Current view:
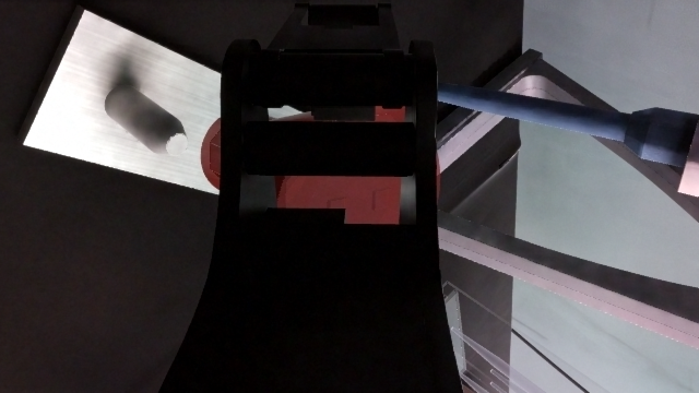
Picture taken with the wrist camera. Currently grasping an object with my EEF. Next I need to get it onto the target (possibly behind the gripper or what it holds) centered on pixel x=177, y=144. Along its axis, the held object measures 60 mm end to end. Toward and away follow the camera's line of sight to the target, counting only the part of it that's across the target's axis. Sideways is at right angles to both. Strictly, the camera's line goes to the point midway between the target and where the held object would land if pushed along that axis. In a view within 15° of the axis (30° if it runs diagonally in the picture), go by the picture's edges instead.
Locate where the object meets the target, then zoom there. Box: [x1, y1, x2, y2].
[130, 0, 330, 200]
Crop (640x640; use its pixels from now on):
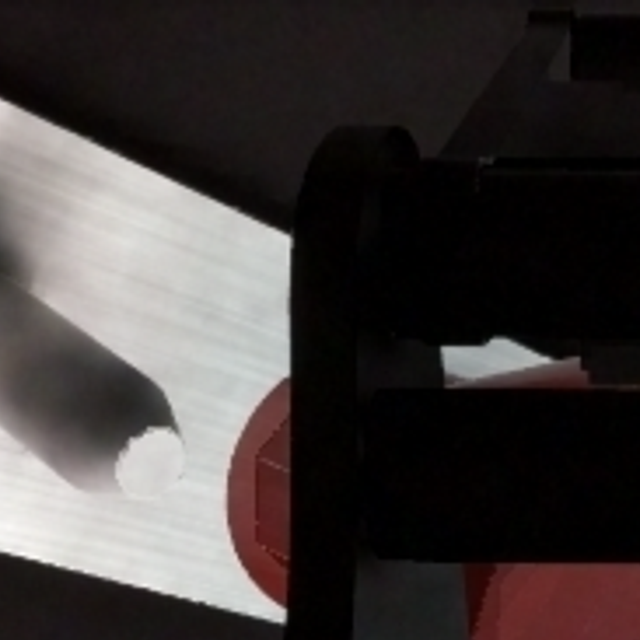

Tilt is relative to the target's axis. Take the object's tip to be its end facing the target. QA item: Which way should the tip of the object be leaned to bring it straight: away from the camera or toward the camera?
The tip should be leaned 13° toward the camera.

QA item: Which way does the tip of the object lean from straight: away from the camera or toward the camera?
The tip leans 13° away from the camera.

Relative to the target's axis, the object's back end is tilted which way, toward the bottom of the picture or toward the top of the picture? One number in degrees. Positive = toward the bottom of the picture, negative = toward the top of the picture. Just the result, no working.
-6
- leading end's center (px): [351, 486]
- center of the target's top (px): [153, 464]
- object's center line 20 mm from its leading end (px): [464, 535]
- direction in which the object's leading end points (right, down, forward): [-0.63, -0.27, 0.73]
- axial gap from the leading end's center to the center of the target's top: 25 mm
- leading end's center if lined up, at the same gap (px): [290, 568]
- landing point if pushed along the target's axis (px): [210, 388]
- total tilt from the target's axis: 14°
